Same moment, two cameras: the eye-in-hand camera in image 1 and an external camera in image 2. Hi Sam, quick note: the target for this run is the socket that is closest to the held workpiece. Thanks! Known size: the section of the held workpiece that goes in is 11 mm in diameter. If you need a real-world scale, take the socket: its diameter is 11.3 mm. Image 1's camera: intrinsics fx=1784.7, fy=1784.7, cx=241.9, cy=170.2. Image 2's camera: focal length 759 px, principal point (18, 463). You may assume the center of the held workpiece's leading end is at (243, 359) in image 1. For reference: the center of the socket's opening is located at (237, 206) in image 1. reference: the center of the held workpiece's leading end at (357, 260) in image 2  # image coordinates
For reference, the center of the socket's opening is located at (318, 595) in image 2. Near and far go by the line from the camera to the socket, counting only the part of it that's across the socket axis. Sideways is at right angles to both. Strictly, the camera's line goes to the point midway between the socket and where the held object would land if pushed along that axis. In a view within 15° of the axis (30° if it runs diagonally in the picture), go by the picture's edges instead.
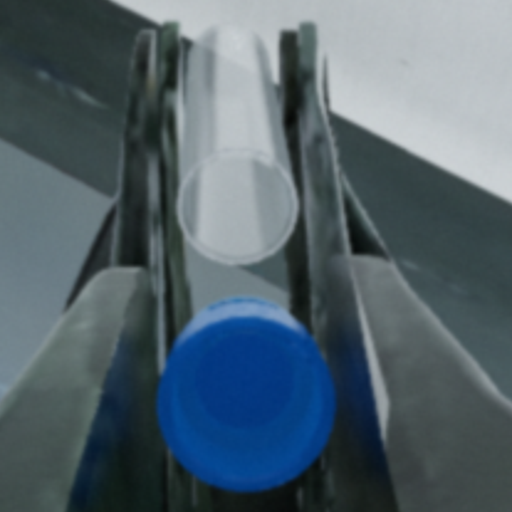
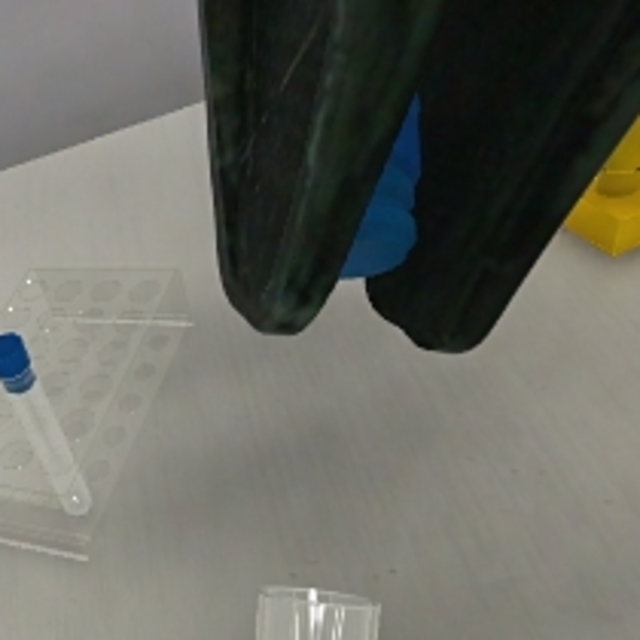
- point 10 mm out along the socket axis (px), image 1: (239, 236)
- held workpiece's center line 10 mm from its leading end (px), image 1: (245, 385)
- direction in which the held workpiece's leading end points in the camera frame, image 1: [-0.01, -0.09, 1.00]
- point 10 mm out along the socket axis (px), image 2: (325, 502)
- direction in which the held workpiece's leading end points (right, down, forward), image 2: [-0.05, 0.98, -0.18]
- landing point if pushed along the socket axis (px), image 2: (331, 600)
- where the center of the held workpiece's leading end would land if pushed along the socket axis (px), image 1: (236, 233)

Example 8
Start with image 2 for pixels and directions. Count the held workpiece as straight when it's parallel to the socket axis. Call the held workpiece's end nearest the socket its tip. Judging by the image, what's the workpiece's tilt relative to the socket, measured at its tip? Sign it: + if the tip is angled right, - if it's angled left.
6°

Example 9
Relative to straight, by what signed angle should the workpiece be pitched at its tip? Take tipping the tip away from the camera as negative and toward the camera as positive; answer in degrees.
-8°

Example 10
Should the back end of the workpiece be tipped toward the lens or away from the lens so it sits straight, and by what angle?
Toward the lens, 8°

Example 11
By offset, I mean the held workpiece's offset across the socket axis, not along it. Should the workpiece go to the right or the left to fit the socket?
It should go to the left.

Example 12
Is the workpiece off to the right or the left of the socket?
It's off to the right.

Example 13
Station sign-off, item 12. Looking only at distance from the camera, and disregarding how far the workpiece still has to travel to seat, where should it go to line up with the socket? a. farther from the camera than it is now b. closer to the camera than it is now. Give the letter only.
a

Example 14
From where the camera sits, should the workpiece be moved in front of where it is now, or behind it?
behind
